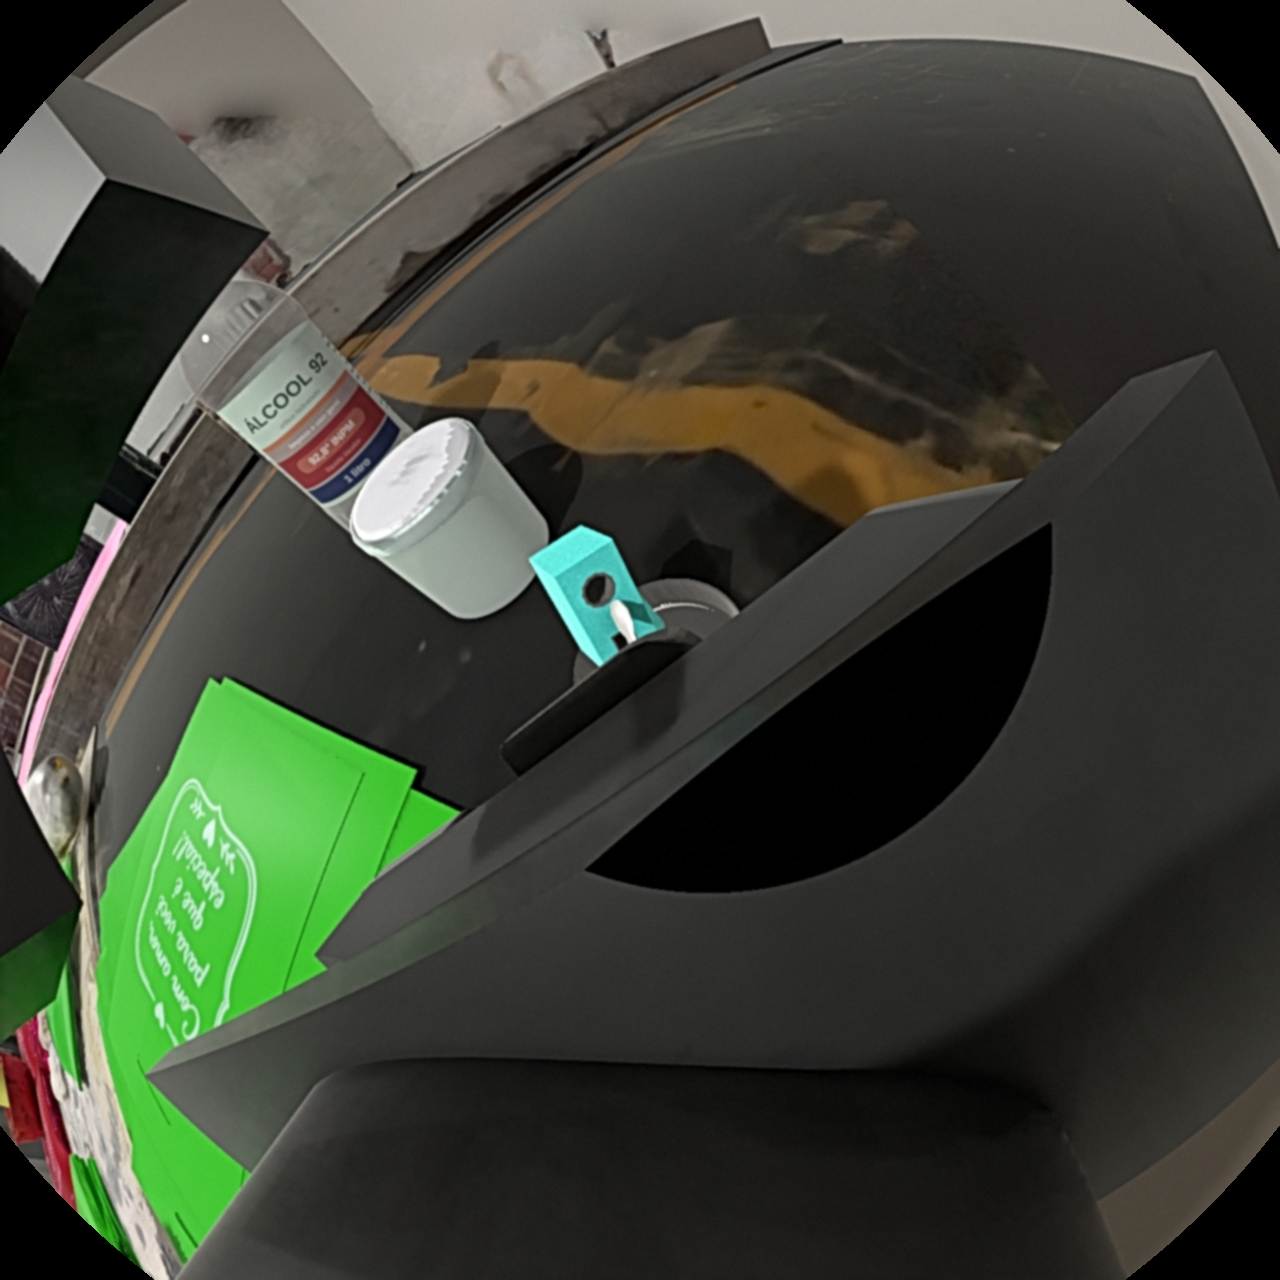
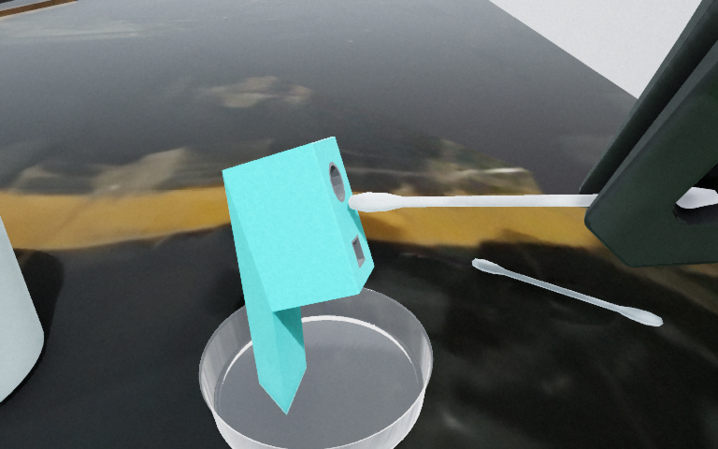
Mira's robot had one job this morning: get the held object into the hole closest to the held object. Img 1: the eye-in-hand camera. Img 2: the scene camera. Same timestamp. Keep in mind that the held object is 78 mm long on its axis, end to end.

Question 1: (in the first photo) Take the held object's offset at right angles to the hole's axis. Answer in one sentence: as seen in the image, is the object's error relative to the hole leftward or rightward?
Its error is rightward.
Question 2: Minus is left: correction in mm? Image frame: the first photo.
-4.7 mm
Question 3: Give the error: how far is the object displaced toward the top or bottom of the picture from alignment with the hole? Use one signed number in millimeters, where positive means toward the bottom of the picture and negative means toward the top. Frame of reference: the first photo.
+4.4 mm
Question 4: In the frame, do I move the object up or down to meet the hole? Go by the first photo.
up
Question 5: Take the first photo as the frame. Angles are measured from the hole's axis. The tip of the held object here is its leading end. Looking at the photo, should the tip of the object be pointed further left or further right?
It should be pointed further left.
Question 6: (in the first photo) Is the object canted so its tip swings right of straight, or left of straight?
Right
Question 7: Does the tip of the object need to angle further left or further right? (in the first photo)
Further left
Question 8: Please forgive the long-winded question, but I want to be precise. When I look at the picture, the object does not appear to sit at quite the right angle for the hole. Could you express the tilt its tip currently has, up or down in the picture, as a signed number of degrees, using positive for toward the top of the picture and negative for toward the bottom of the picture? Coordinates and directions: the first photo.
+16.0°
